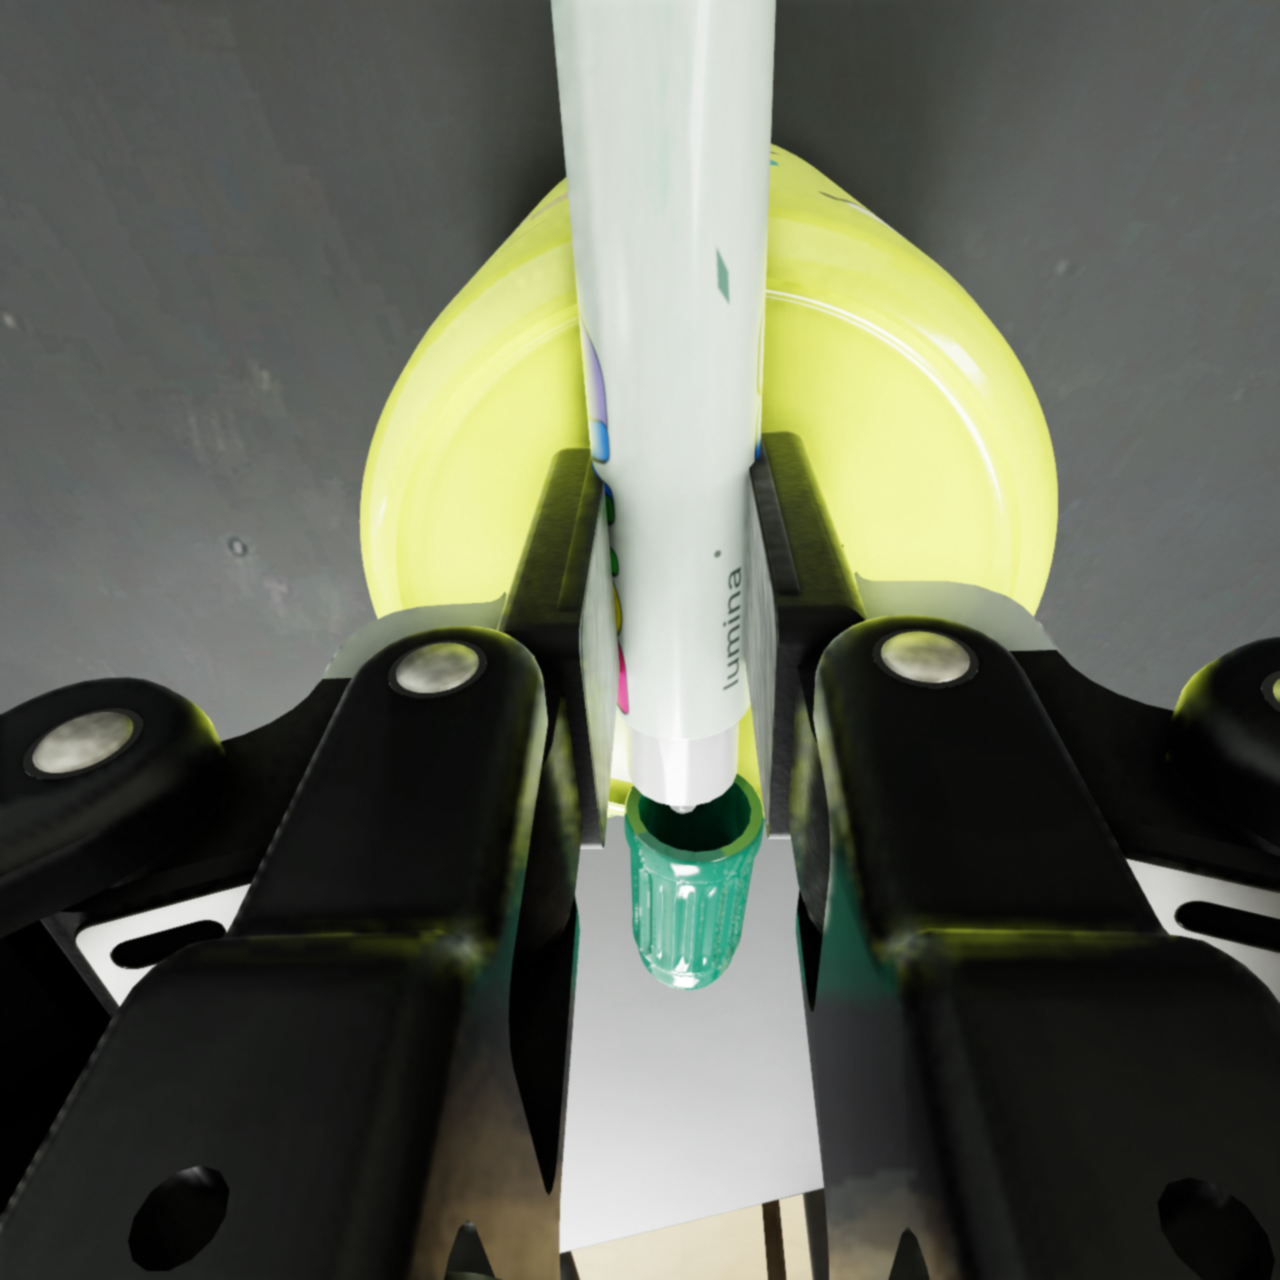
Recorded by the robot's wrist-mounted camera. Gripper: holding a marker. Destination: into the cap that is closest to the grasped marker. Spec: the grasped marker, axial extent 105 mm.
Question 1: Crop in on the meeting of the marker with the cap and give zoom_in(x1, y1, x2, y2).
zoom_in(340, 470, 830, 960)
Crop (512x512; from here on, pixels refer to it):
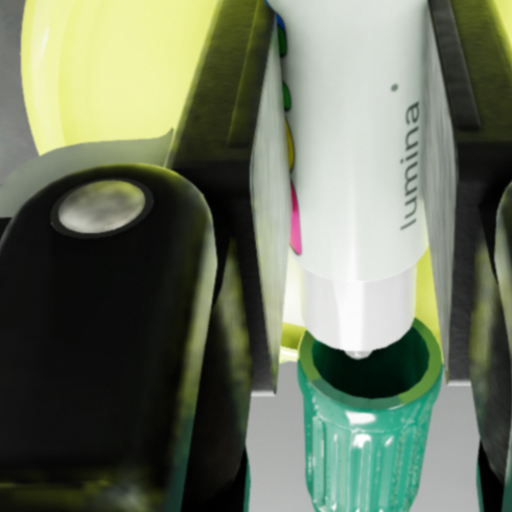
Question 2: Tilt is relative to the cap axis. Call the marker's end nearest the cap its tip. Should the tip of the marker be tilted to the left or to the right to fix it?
The tip should be tilted to the left.
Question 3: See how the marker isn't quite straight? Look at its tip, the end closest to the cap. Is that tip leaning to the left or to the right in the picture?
Right
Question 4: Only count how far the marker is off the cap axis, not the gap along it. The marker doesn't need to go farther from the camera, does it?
Yes, it does.
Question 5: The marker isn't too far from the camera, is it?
No, it isn't.
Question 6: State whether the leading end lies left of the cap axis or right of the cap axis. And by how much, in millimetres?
1.4 mm left
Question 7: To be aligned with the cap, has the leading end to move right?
yes
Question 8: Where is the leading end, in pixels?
(358, 354)
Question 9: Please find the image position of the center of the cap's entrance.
(370, 352)
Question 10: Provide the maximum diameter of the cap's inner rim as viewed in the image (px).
117
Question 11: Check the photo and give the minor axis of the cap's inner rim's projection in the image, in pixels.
86
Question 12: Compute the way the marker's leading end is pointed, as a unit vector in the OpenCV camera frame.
[0.05, 0.82, 0.57]
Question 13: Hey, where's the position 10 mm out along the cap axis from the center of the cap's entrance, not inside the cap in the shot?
(374, 294)
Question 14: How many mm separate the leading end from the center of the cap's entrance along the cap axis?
1.5 mm
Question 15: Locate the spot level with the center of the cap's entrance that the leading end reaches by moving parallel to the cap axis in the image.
(358, 362)
